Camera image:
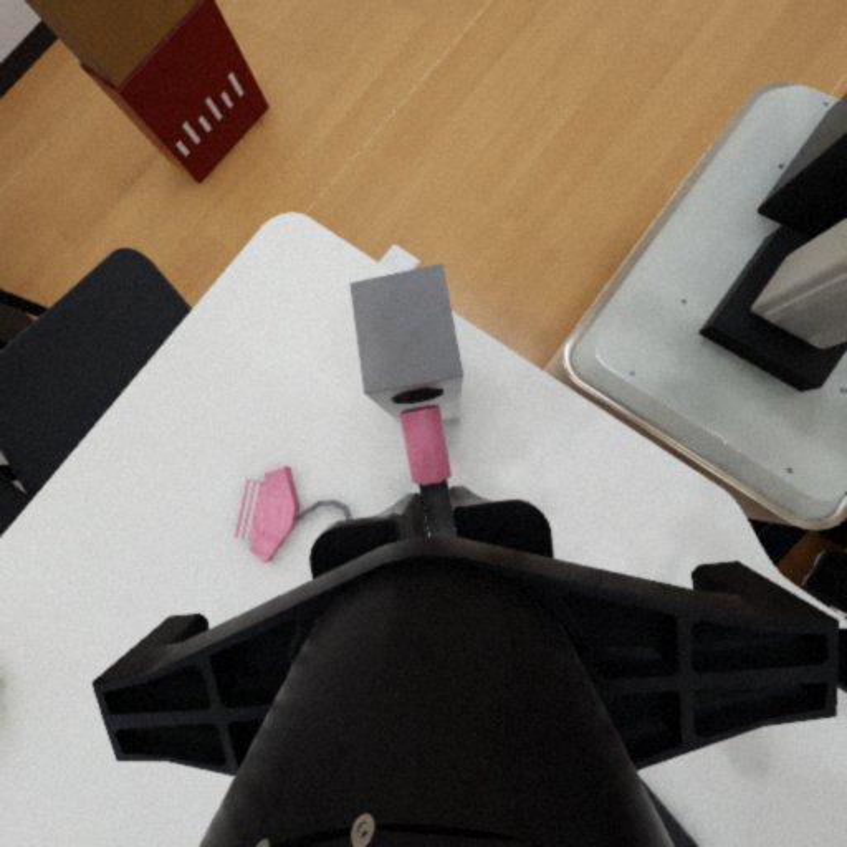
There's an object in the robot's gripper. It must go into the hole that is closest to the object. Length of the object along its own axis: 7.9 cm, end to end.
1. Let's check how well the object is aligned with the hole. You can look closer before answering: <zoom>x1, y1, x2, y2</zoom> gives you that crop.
<zoom>300, 310, 500, 510</zoom>
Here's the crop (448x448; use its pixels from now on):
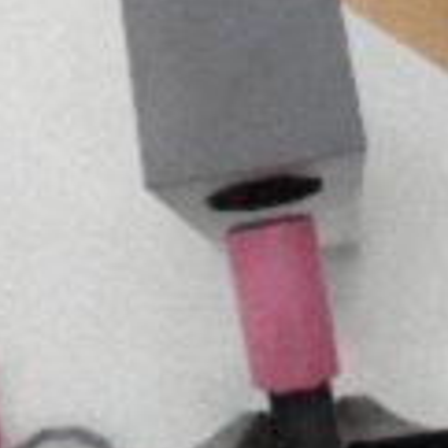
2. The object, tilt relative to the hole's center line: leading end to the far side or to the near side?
Near side
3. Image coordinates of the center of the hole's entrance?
(263, 194)
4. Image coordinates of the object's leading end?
(268, 220)
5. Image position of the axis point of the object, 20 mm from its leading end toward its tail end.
(285, 312)
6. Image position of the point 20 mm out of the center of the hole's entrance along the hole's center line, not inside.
(279, 290)
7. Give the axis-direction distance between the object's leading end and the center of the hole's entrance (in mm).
4.5
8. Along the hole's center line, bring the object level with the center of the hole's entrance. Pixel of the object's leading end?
(265, 200)
